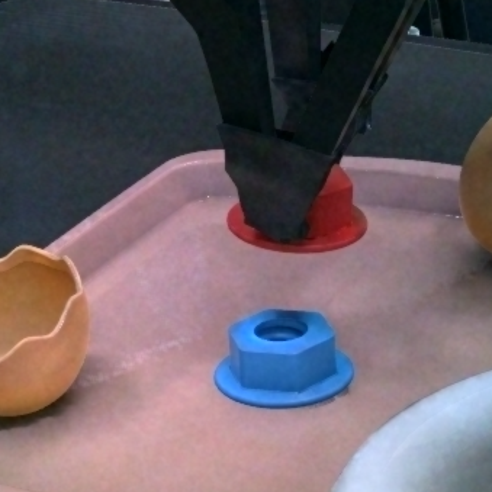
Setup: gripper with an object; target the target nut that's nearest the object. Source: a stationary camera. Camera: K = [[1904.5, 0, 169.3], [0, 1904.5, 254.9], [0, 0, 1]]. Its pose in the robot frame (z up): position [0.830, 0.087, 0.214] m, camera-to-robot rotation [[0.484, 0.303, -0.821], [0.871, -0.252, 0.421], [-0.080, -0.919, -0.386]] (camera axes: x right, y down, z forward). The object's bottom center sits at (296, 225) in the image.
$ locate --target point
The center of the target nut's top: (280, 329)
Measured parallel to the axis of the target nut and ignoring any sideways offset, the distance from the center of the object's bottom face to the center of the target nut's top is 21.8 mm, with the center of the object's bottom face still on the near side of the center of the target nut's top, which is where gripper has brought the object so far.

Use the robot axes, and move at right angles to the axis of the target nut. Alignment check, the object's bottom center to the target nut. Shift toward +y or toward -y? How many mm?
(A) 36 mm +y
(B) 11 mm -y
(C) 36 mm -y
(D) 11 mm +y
B
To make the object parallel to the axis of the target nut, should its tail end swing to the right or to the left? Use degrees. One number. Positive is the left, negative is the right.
5
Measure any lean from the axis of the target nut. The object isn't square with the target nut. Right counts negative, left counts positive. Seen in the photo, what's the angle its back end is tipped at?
-5°
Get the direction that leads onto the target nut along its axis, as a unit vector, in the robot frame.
[0.00, 0.00, -1.00]
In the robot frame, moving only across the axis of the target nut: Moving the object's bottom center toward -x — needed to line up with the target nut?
No
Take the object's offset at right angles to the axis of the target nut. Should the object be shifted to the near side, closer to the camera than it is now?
Yes
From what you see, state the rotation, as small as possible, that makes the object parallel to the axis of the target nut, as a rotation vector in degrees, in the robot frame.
[4, -4, 0]
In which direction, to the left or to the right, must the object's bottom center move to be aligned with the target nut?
Left
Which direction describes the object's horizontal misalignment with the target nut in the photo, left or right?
Right
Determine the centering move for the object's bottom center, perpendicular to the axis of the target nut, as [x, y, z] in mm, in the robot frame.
[7.7, -10.9, 0.0]
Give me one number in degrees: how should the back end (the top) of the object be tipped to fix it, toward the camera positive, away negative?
-2°
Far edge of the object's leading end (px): (294, 198)
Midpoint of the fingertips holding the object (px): (294, 215)
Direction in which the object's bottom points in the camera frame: [-0.01, 0.91, 0.42]
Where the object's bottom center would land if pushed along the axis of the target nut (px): (301, 307)
